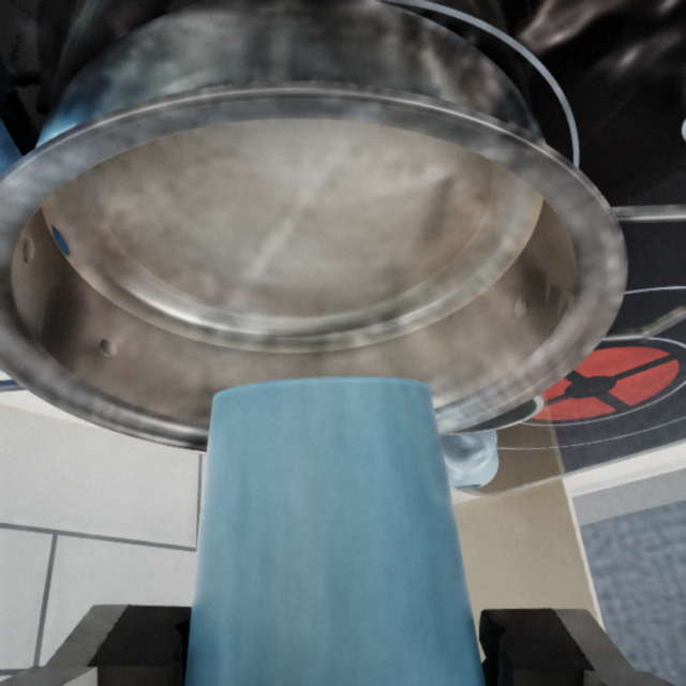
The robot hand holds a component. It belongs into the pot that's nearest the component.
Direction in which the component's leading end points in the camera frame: [-0.05, -0.98, 0.21]
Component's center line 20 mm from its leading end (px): (328, 533)
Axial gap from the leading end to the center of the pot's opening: 10.8 mm

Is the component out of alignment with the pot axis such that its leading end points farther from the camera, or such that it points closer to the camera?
Closer
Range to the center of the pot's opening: 10.1 cm
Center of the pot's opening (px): (295, 345)
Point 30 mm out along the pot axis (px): (300, 532)

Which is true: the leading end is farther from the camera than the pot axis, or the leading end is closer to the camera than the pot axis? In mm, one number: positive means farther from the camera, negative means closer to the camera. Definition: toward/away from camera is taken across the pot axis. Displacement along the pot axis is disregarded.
-4.2

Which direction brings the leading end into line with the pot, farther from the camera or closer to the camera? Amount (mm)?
4.2 mm farther
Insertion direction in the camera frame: [-0.06, -0.86, 0.50]
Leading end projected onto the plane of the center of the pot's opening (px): (319, 331)

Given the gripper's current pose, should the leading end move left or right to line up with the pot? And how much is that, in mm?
3.9 mm left

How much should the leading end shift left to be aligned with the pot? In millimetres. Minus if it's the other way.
3.9
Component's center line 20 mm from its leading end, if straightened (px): (328, 530)
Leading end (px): (322, 393)
